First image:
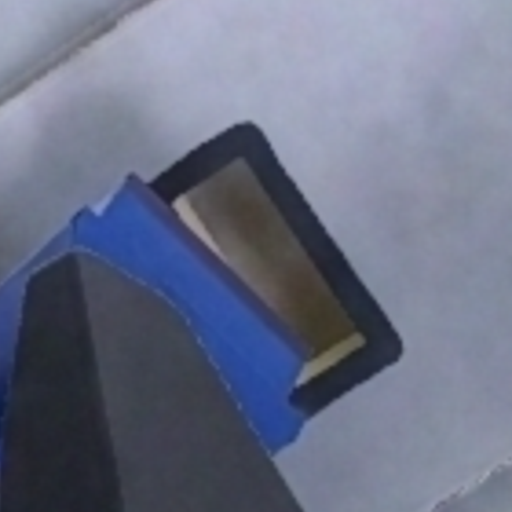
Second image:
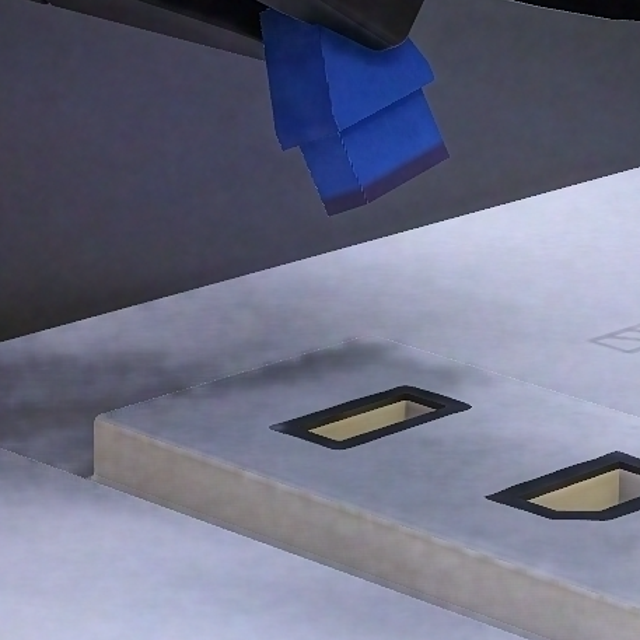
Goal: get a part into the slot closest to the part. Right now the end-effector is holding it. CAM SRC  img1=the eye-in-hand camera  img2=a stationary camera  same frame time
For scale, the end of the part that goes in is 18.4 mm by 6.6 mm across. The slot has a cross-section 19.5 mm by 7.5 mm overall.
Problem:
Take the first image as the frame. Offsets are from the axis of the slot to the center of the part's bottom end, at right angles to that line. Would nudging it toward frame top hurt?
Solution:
Yes
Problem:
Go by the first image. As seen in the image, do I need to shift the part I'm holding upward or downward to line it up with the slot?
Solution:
downward
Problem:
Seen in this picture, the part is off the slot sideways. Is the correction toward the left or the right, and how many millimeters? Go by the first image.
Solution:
Toward the right, 4 mm
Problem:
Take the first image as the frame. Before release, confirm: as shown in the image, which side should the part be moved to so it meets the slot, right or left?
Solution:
Right
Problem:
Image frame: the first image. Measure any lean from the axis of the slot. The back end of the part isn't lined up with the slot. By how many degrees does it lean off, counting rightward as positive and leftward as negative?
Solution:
-13°
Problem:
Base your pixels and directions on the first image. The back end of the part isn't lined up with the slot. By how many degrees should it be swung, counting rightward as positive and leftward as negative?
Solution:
+13°
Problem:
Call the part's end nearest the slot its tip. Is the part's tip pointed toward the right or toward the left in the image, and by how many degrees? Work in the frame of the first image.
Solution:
Toward the right, 13°
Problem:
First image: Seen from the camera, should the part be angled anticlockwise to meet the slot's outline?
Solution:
No
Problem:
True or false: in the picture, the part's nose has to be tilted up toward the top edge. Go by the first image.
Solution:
False
